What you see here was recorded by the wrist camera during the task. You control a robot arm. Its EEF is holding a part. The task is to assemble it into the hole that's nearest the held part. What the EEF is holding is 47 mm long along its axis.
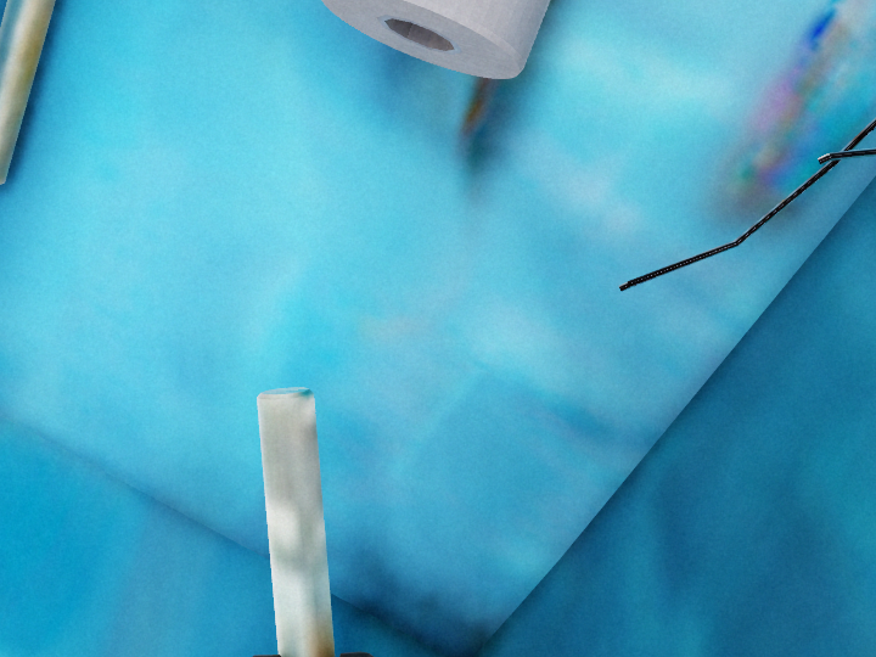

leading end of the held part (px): (285, 390)
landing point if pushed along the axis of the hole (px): (417, 48)
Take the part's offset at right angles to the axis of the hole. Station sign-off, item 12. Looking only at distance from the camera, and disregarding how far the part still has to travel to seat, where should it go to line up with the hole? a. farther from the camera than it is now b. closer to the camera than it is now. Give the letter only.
b
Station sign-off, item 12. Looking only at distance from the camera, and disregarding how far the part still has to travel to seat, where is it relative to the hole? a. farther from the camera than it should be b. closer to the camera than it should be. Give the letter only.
a
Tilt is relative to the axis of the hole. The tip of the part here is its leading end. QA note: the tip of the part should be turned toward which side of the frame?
Right
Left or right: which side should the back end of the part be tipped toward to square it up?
Left
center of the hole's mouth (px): (419, 35)
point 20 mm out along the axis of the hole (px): (334, 254)
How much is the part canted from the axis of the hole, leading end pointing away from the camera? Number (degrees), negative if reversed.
-2
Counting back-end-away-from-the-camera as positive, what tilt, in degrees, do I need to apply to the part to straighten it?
-2 degrees
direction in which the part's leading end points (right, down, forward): [-0.08, -0.99, -0.08]
